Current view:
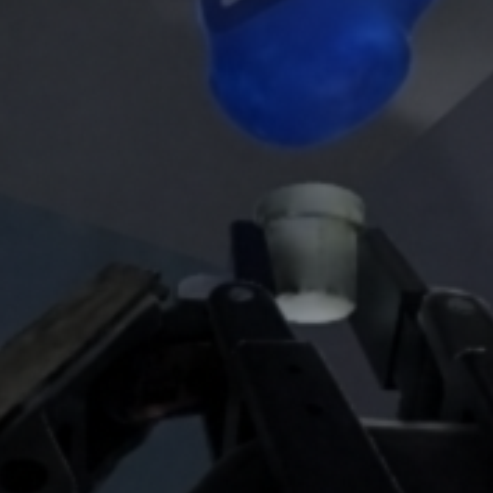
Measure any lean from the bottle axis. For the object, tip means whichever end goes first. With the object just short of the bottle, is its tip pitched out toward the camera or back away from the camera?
Out toward the camera
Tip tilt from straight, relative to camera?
8° toward the camera.
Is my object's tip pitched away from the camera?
No.
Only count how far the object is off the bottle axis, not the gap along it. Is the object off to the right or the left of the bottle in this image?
The left
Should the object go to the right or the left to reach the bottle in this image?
The right
